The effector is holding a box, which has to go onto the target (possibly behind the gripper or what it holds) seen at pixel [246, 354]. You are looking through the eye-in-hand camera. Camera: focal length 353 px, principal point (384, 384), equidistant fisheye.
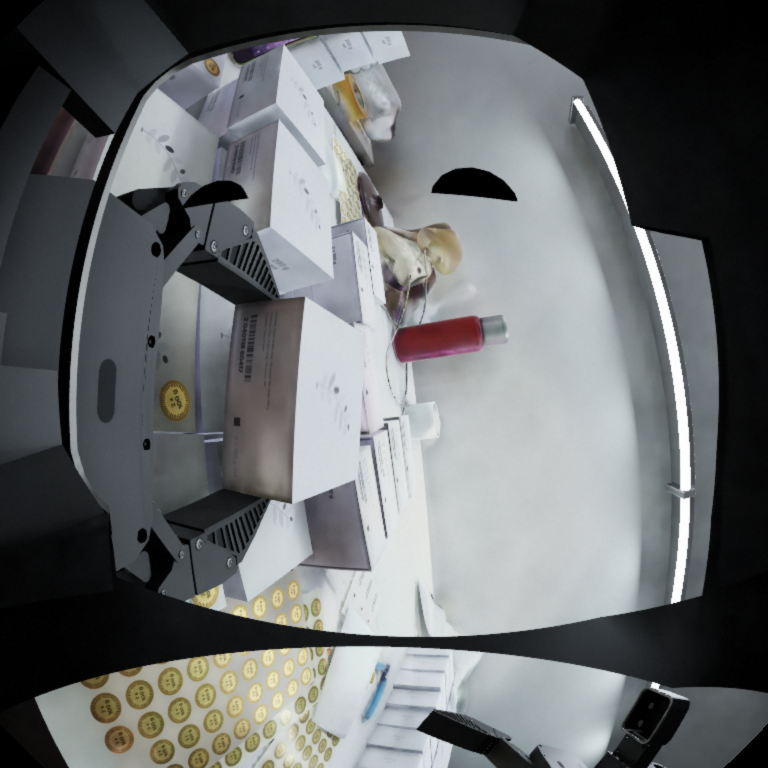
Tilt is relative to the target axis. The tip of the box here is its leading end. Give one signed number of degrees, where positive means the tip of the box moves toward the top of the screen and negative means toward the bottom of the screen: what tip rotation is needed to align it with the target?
-9
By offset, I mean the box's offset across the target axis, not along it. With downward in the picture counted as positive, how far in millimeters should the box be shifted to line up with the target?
-33 mm
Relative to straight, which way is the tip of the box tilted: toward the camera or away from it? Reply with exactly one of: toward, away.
away
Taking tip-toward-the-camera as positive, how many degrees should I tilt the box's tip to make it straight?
2 degrees
